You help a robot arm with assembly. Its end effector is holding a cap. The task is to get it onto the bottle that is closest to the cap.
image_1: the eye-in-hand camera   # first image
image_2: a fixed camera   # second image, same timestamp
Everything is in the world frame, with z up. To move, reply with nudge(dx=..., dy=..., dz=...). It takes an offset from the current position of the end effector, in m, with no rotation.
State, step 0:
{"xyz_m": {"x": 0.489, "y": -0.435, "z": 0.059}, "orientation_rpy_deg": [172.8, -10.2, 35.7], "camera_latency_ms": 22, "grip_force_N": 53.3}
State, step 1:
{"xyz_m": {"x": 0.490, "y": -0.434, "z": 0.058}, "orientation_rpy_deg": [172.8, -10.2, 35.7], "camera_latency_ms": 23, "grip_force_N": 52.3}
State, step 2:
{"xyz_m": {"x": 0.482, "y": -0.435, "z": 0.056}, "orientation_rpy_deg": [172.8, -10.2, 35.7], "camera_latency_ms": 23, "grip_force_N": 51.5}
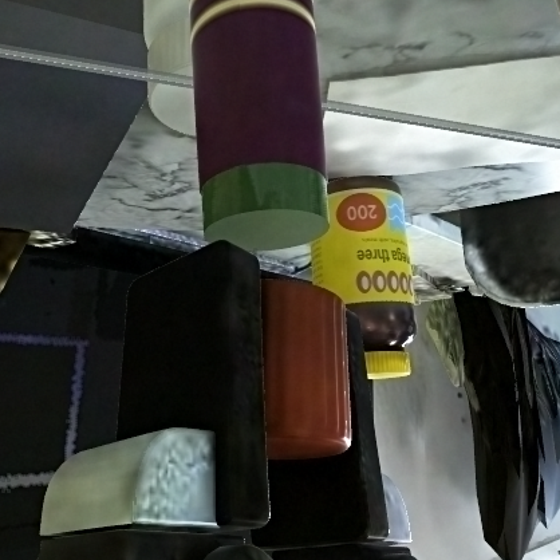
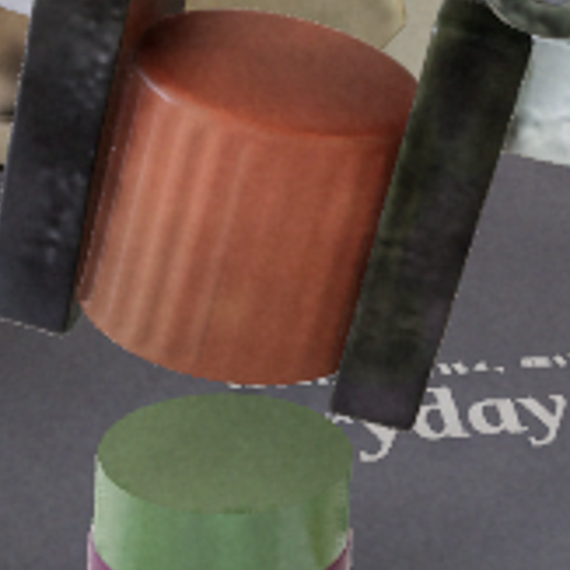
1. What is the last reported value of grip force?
51.5 N
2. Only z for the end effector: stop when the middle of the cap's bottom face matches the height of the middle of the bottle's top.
nudge(dx=0.000, dy=0.000, dz=-0.012)
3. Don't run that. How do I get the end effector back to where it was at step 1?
nudge(dx=0.008, dy=0.001, dz=0.002)
